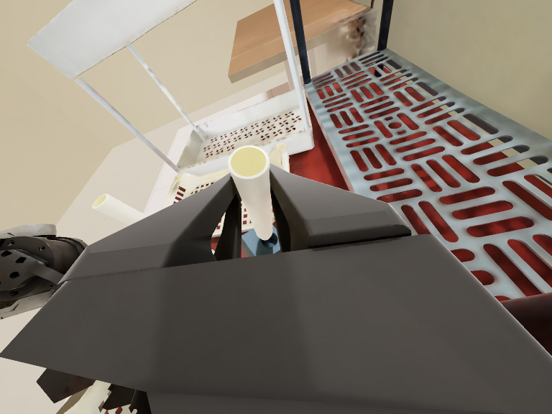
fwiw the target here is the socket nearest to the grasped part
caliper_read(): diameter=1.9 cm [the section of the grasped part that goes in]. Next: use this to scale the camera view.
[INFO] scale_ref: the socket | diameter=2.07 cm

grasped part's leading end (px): (265, 234)
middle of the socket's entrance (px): (269, 239)
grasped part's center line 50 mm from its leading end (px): (262, 221)
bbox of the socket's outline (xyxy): [260, 231, 277, 247]

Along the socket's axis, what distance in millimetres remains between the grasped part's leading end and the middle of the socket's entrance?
Unclear at this size: roughly 0 to 17 mm. A closer look would help.
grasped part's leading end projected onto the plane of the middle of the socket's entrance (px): (265, 235)
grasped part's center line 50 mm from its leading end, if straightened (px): (266, 210)

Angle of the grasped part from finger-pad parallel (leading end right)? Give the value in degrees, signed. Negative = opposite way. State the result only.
0

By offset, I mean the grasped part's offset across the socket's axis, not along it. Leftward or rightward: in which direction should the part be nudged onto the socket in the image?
Rightward

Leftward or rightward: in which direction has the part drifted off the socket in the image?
Leftward

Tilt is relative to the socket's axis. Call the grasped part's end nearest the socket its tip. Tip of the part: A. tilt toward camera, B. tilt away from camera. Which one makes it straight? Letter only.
A

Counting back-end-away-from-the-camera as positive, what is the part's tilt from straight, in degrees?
-15 degrees

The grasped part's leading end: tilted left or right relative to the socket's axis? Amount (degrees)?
right, 4 deg

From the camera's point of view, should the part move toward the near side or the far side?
Toward the near side.

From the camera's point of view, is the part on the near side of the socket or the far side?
The far side.
